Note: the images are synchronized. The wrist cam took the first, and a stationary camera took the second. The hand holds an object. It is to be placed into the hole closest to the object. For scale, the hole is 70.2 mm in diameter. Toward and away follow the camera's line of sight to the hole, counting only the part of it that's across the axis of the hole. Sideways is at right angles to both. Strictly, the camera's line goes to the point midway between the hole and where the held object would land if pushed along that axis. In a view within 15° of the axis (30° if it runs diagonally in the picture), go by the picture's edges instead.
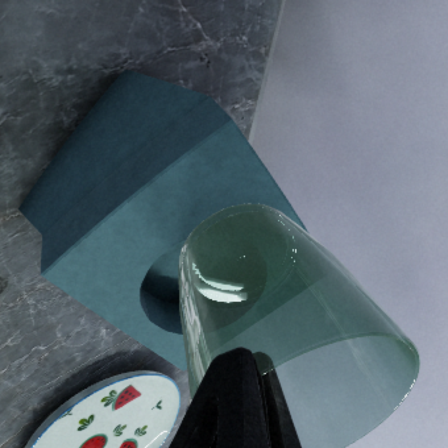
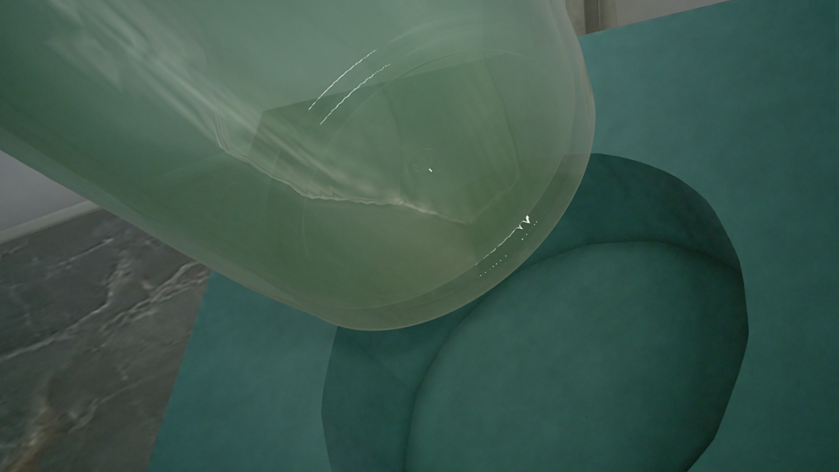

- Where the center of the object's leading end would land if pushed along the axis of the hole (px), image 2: (460, 208)
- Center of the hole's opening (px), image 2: (516, 341)

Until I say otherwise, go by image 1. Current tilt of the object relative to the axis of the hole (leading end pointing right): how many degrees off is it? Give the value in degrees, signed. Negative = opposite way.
1
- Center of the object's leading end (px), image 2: (429, 172)
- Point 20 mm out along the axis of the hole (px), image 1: (216, 314)
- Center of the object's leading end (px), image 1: (239, 255)
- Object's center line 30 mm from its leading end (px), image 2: (326, 57)
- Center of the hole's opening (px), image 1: (205, 288)
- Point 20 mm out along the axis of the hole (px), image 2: (454, 274)

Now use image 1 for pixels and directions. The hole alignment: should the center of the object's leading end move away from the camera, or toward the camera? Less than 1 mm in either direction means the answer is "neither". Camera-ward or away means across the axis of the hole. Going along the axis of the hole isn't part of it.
Away

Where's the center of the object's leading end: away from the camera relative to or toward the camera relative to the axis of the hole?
Toward
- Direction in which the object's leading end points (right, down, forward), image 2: [0.51, 0.52, 0.69]
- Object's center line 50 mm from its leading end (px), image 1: (275, 329)

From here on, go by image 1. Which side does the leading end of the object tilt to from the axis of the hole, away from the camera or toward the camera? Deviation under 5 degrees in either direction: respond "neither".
neither

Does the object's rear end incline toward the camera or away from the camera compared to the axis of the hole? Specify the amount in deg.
Toward, 1 degree
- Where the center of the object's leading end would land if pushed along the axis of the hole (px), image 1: (232, 242)
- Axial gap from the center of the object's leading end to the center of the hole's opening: 10.8 mm
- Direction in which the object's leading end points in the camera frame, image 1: [-0.27, -0.69, 0.67]
